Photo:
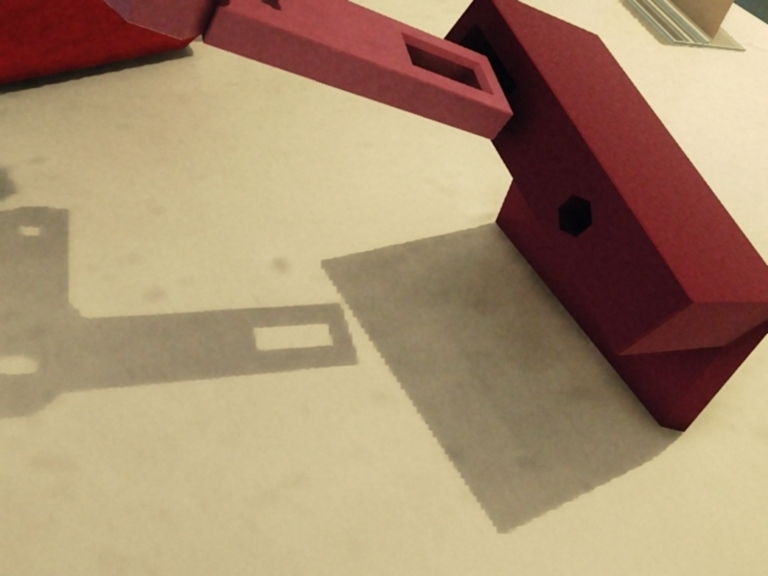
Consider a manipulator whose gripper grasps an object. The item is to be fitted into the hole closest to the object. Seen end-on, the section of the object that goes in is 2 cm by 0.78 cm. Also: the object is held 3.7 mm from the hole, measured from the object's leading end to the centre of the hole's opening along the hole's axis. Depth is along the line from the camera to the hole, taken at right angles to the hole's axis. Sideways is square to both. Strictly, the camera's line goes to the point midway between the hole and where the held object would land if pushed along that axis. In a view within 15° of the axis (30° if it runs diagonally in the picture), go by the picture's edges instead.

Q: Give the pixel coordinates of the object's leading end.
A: [489, 98]
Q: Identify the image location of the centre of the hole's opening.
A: [483, 68]
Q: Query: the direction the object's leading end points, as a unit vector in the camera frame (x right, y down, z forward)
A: [0.85, 0.16, 0.51]
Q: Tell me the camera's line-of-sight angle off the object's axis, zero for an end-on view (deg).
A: 56°
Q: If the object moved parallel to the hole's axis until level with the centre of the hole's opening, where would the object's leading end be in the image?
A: [500, 101]
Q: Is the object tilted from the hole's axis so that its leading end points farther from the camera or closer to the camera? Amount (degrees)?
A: Closer, 13°
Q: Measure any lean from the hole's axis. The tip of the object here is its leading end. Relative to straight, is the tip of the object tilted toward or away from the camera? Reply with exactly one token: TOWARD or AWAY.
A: TOWARD
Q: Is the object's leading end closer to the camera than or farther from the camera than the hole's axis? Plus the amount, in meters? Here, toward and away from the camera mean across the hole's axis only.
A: Closer, 0.008 m
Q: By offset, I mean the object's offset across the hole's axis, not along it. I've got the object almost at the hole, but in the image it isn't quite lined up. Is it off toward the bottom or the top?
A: bottom
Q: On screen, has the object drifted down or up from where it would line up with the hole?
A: Down
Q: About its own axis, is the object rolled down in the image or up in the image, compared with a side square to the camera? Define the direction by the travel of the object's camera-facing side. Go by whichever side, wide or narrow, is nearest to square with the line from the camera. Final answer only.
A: Down
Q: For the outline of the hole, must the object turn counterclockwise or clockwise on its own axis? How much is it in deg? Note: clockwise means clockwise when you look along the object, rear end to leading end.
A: Clockwise, 1°
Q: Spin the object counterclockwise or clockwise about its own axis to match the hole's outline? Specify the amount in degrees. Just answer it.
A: Clockwise, 1°
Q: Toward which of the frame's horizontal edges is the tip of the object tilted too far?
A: Toward the bottom edge
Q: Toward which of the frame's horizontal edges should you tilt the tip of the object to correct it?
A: Toward the top edge
